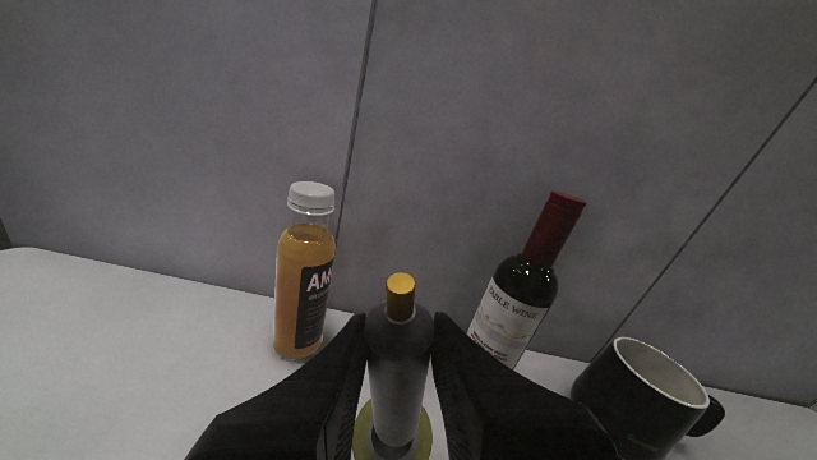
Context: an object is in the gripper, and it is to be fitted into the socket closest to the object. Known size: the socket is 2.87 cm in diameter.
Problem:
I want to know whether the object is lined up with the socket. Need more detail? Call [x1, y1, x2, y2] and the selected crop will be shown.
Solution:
[290, 270, 480, 460]
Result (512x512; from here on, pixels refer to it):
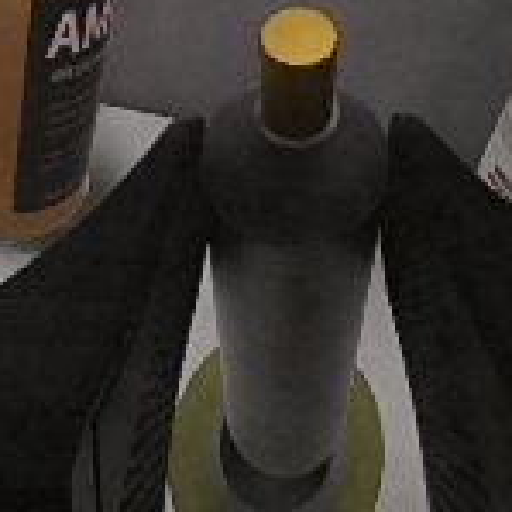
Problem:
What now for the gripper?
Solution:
Move the object 2.0 mm to the left. Then guide it straight in.
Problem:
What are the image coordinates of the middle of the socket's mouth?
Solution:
(276, 440)
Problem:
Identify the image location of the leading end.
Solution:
(287, 402)
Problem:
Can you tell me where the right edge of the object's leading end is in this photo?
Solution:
(347, 403)
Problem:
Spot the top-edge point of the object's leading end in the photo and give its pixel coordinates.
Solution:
(289, 336)
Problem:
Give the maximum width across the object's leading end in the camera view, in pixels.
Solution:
143 px
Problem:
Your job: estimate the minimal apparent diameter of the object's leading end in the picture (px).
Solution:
121 px
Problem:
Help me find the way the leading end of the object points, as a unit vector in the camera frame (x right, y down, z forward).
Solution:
[-0.04, 0.80, 0.59]
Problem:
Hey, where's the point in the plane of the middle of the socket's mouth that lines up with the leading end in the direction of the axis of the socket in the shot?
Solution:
(284, 438)
